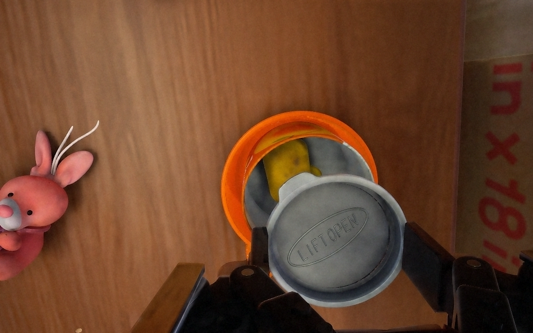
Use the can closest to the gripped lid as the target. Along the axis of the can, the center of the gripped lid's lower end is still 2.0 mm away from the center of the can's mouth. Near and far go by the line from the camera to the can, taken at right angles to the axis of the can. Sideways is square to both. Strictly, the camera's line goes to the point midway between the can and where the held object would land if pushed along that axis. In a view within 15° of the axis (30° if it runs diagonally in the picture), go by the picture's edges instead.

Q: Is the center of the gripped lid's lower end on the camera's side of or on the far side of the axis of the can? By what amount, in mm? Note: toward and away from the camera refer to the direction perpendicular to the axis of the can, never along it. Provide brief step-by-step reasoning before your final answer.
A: Leading end at [332, 236], can at [309, 200]
Gap along the axis ≈ 2.0 mm
Pushed straight in, it lands at [331, 234]
Its miss has a component of 40.1 px away from the camera
Scale that way ≈ 1.93 px/mm
Offset = 40.1 / 1.93 = 20.8 mm
Final answer: Far side, 20.8 mm
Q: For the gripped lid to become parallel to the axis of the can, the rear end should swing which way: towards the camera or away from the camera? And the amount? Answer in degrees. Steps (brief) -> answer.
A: Leading end at [332, 236]
10 mm back along its center line: [336, 245]
If it were straight, that would be at [337, 245]
The difference has a component of 0.2 px towards the camera
At about 2.0 px/mm, that's 0.2 / 2.0 = 0.1 mm
Its rear end leans asin(0.1 / 10) = 1° that way, so its leading end points away from the camera
Final answer: Away, 1°
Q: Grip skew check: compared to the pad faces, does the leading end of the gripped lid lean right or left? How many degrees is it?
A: 0°
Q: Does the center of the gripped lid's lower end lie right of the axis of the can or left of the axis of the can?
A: Right
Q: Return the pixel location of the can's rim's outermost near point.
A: [280, 142]
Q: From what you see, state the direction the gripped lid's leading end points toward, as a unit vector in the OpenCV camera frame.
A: [-0.02, -0.23, 0.97]
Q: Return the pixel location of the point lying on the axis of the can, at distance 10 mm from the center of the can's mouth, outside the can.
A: [312, 208]
